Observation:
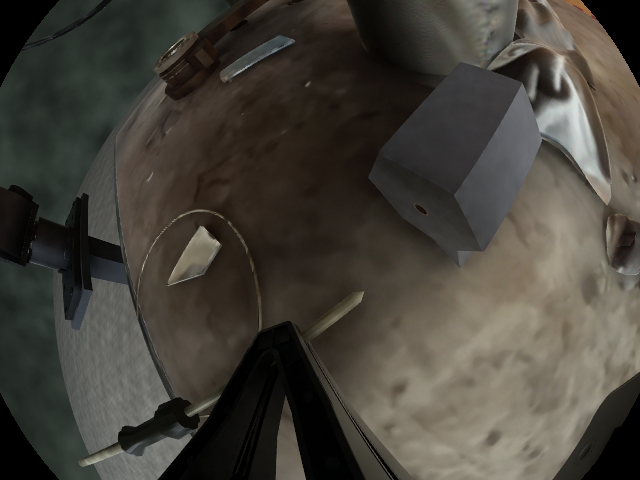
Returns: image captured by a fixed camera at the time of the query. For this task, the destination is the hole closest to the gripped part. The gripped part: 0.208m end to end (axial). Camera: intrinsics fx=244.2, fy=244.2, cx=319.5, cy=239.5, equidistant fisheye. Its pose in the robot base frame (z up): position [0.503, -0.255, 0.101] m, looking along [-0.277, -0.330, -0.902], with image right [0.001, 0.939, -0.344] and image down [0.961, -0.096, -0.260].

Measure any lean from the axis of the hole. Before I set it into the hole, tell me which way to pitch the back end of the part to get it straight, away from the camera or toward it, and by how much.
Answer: Away from the camera by 11°

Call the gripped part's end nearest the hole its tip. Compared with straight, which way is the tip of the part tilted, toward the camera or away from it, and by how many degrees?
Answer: Away from the camera, 11°

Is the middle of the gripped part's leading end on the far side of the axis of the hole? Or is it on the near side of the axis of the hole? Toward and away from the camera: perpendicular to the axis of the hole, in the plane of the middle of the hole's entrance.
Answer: Far side

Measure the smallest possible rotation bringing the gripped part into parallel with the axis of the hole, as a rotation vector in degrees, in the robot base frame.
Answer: [9, 9, 7]

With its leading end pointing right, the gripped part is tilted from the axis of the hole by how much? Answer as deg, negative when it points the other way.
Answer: 9

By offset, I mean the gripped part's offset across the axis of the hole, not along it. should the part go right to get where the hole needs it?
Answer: no

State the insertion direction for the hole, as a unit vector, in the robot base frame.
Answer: [-0.72, 0.69, 0.00]

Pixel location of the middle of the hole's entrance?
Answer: x=420, y=209

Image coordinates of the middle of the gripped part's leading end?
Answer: x=364, y=290

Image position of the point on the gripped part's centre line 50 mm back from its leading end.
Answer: x=241, y=380

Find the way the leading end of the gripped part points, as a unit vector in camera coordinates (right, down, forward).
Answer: [0.79, -0.60, 0.12]

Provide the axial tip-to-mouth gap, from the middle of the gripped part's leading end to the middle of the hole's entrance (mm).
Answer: 30.6 mm

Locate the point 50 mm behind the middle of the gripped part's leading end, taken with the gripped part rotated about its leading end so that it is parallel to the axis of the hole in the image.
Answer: x=267, y=388

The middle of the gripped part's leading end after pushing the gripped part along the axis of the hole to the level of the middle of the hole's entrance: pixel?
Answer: x=425, y=217
